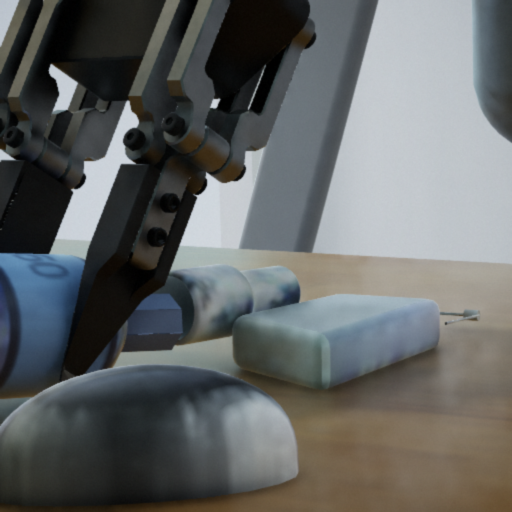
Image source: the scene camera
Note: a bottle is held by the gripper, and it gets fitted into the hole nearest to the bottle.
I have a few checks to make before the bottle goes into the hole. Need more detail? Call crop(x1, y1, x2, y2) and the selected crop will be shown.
crop(0, 190, 250, 440)
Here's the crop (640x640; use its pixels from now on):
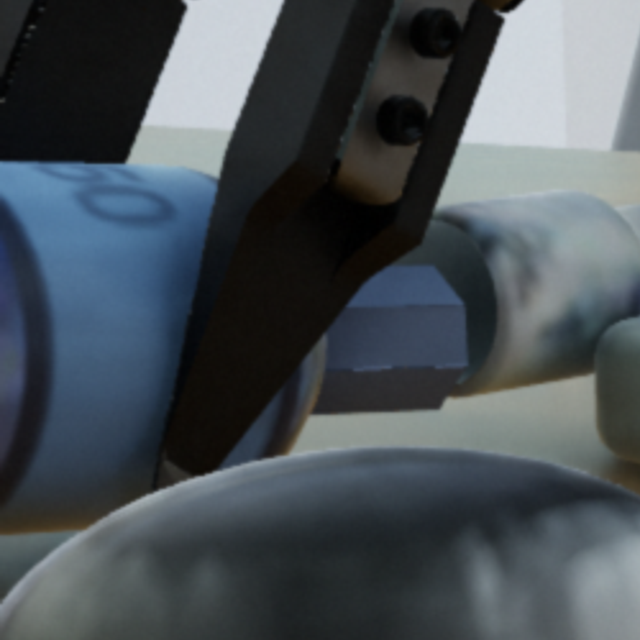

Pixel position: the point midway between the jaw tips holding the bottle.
(48, 476)

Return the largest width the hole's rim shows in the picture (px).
165

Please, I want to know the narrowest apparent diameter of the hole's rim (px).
114

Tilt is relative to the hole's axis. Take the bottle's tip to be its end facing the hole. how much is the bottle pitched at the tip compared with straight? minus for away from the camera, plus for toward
-2°

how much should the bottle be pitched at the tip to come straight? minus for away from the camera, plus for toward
+2°

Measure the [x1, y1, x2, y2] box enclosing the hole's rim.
[381, 221, 496, 385]

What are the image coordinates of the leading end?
(415, 338)

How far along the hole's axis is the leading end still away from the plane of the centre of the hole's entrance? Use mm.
7.6 mm

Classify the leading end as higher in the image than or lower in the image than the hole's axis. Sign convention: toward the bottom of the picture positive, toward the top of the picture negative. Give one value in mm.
3.5

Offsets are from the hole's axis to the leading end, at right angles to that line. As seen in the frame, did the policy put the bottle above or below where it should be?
Below

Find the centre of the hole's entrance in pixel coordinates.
(438, 303)

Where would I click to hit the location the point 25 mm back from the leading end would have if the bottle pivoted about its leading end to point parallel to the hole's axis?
(250, 365)

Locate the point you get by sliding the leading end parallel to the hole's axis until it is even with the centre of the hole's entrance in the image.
(462, 330)

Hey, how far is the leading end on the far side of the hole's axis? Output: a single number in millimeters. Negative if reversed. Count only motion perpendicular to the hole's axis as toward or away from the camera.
-3.3

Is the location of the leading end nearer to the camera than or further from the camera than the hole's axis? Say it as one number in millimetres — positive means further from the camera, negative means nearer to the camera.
-3.3

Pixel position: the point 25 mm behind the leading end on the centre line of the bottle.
(252, 342)

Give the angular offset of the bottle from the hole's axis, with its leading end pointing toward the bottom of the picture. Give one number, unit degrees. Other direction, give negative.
6

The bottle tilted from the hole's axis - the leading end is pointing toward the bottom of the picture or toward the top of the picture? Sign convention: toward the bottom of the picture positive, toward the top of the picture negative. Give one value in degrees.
6

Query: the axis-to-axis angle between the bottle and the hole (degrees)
6
